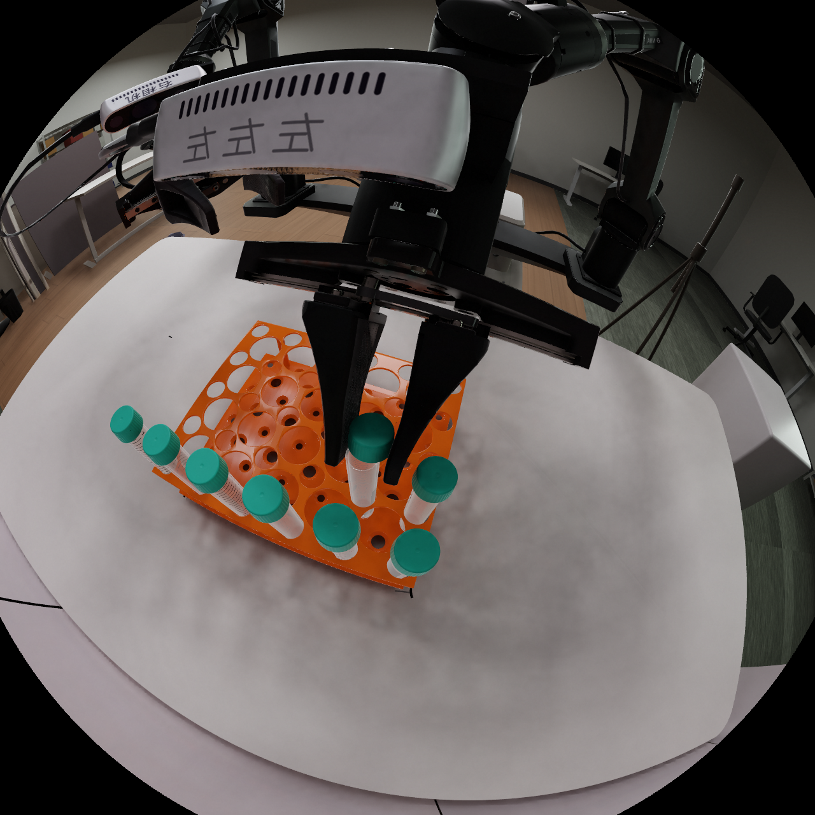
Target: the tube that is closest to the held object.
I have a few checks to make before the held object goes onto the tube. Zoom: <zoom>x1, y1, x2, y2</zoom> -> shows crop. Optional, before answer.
<zoom>330, 400, 430, 500</zoom>
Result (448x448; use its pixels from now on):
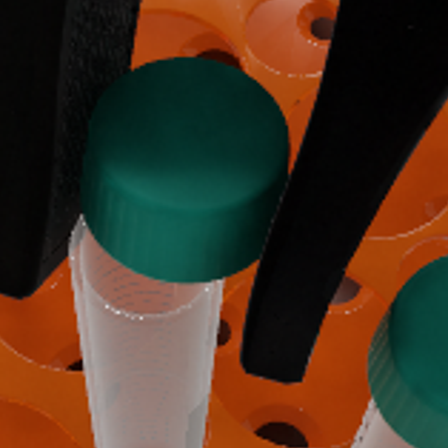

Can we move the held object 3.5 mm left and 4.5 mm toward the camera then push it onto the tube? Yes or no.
No. Swing the held object's tail end 7° toward the camera, pivoting on its lower end. Then make that move, and guide it straight on.
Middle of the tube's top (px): (147, 251)
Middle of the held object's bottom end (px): (183, 196)
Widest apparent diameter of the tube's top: 158 px
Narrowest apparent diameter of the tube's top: 142 px
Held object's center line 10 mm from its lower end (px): (189, 139)
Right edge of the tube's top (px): (227, 254)
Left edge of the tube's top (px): (68, 247)
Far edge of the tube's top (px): (150, 180)
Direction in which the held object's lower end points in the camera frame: [-0.15, 0.65, 0.74]
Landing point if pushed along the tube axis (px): (182, 214)
